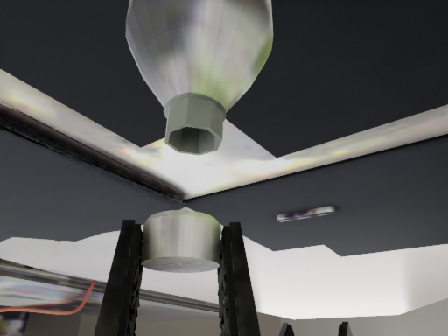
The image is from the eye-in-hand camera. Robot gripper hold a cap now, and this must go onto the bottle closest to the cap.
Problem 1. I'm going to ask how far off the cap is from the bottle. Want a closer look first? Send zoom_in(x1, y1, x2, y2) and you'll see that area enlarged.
zoom_in(90, 60, 340, 310)
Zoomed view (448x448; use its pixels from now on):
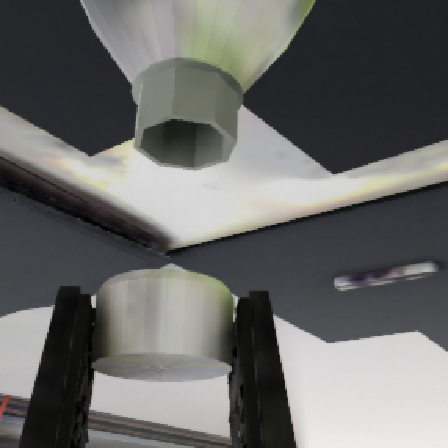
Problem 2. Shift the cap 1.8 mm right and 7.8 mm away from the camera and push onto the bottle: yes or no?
No. That move goes the wrong way. Move the cap 1.8 mm right and 7.8 mm towards the camera. Then push it straight on.
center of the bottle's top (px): [185, 144]
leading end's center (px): [166, 289]
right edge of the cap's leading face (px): [232, 292]
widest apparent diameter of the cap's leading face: 133 px
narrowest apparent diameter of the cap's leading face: 42 px
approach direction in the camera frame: [0.02, -0.89, 0.46]
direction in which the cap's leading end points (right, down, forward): [0.00, -0.90, 0.44]
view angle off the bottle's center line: 59°
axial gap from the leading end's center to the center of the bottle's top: 31.2 mm
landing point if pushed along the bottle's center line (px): [175, 161]
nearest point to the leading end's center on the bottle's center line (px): [176, 277]
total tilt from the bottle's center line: 2°
